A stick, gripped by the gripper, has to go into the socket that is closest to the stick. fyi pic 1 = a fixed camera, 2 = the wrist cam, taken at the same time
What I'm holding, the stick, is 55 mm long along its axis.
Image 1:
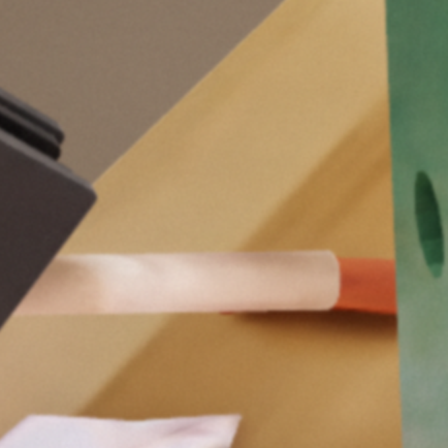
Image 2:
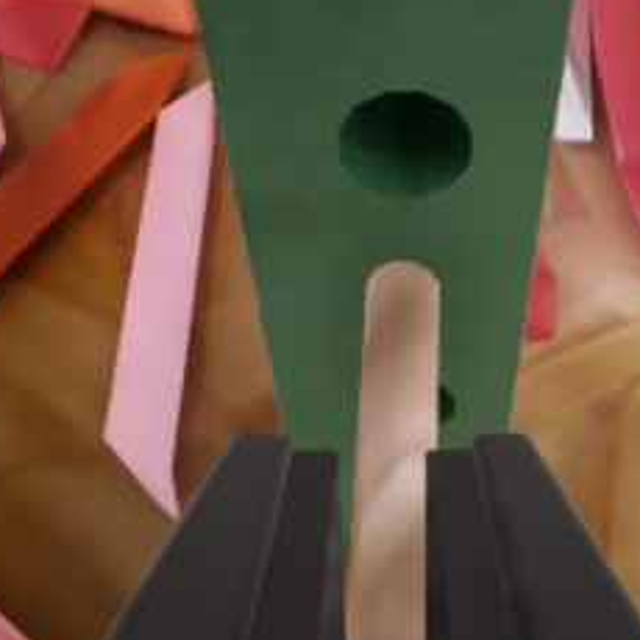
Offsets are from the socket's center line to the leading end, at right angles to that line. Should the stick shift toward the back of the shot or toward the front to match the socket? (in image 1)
Toward the front

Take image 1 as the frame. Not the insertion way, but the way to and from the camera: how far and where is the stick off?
3 mm too far from the camera

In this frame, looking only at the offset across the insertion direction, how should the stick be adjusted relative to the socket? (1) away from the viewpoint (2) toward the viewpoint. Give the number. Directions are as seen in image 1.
2

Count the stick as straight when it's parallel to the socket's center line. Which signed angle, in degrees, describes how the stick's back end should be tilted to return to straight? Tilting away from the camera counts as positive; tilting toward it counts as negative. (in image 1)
+3°

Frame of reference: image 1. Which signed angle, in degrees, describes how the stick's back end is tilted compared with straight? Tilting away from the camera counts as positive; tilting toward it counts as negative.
-3°

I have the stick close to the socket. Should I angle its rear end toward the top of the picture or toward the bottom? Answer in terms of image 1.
Bottom

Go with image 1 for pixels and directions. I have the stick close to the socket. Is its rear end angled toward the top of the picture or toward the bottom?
Top

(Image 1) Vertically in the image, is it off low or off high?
Low
